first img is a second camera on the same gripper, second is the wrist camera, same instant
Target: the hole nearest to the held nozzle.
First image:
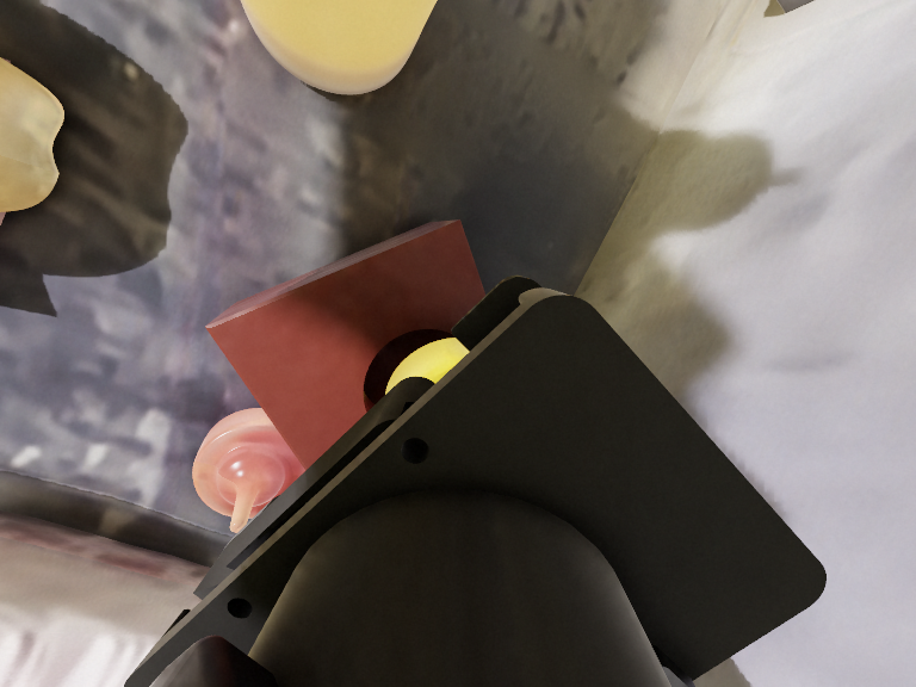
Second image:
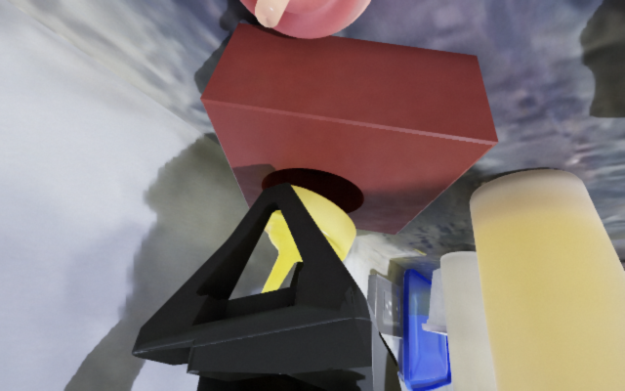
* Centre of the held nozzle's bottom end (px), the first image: [445, 390]
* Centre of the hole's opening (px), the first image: [426, 391]
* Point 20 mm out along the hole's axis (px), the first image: [439, 410]
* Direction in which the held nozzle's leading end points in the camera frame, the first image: [-0.37, -0.55, 0.75]
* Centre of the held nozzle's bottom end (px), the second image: [310, 215]
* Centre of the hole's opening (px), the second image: [312, 195]
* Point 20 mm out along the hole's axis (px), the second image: [306, 228]
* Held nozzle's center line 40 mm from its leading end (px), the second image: [276, 277]
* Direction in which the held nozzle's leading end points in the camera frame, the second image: [0.44, -0.76, 0.48]
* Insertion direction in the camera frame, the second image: [0.15, -0.88, 0.46]
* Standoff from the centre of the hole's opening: 0.91 cm
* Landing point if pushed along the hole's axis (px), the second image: [313, 201]
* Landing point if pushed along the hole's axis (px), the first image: [439, 382]
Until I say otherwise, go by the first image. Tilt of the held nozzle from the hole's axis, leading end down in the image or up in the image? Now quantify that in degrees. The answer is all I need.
Up, 18 degrees
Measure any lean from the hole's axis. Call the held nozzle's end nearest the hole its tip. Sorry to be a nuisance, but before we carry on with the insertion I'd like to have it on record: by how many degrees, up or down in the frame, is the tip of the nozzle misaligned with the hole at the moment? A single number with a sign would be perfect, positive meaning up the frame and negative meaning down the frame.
+18°
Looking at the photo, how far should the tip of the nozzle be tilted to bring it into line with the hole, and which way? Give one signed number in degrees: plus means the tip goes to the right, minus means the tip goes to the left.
3°
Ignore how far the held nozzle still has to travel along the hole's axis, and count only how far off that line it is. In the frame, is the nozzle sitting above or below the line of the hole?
Above
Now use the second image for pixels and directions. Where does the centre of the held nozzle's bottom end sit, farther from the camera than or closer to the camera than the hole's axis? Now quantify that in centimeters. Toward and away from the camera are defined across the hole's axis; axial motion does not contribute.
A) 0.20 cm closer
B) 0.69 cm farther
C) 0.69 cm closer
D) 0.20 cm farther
B
